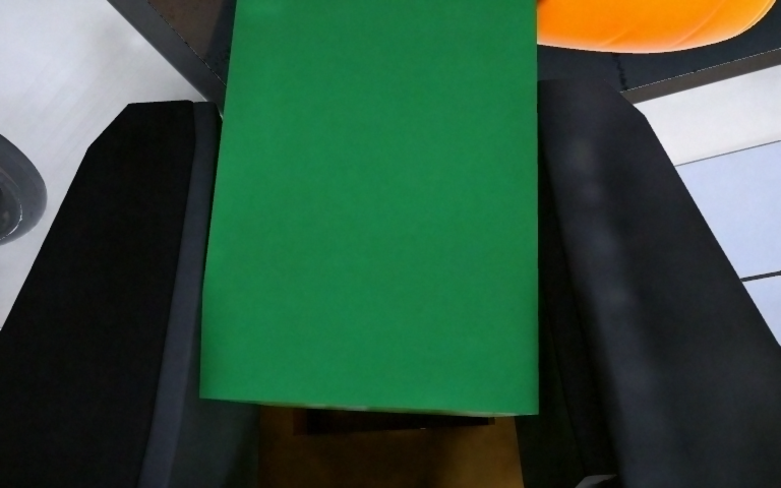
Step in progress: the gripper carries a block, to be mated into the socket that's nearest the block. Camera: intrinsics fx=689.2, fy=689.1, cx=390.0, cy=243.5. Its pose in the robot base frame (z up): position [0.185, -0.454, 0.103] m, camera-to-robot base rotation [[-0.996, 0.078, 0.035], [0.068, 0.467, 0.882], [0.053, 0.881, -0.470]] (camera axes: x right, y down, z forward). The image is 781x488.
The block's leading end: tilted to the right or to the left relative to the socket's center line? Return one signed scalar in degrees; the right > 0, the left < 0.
-0.9
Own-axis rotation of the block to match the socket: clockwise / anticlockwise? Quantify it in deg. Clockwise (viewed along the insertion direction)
5.8 degrees anticlockwise
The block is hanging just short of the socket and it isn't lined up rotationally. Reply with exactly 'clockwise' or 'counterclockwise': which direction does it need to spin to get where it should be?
counterclockwise
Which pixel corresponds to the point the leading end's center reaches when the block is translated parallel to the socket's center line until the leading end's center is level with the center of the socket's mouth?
[398, 291]
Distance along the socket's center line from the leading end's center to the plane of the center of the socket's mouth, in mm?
Unclear from nearly end-on: about 11 to 23 mm. A side view would help.
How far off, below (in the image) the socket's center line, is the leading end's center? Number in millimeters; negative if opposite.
0
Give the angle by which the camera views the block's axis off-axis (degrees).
12.9
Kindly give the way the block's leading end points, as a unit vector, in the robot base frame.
[0.02, 0.97, -0.23]
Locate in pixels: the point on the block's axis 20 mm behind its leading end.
[385, 222]
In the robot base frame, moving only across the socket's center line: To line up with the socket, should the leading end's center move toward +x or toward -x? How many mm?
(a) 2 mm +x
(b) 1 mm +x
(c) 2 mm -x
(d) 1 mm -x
a
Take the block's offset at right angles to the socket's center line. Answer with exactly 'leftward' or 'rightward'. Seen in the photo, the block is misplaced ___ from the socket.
rightward
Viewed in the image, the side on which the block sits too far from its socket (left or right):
Right
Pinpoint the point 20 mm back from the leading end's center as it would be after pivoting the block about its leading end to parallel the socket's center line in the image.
[381, 221]
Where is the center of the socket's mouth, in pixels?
[386, 292]
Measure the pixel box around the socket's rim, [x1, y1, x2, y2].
[289, 160, 495, 435]
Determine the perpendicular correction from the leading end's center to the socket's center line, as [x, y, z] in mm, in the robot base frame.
[1.8, 0.0, -0.1]
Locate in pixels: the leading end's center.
[391, 265]
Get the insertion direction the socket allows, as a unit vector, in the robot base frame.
[0.00, 0.97, -0.23]
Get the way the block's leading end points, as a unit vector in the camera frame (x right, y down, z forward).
[0.04, 0.25, 0.97]
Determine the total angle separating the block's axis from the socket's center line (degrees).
1.0
